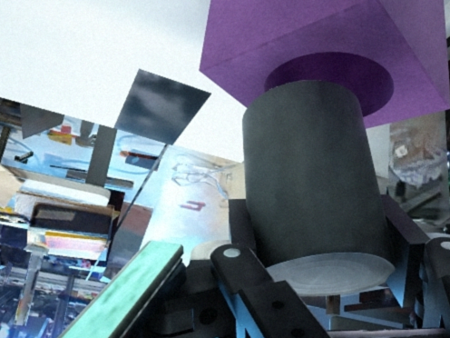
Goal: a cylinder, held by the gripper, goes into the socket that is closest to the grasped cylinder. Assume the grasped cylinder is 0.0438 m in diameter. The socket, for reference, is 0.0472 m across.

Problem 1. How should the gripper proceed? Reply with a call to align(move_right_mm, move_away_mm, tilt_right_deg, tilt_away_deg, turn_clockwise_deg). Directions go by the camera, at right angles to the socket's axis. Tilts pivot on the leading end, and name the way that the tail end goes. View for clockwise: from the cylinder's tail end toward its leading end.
align(9.5, -0.4, -10, 6, 0)

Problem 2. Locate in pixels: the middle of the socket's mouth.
(326, 91)

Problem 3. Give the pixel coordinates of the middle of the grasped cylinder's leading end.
(299, 117)

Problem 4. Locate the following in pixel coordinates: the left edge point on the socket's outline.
(264, 90)

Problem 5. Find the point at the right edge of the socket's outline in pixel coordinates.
(393, 92)

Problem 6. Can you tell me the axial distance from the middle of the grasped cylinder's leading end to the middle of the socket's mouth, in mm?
11.5

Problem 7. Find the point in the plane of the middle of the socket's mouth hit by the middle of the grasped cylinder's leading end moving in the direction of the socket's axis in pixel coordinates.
(301, 91)

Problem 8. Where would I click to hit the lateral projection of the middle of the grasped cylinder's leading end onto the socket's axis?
(325, 118)
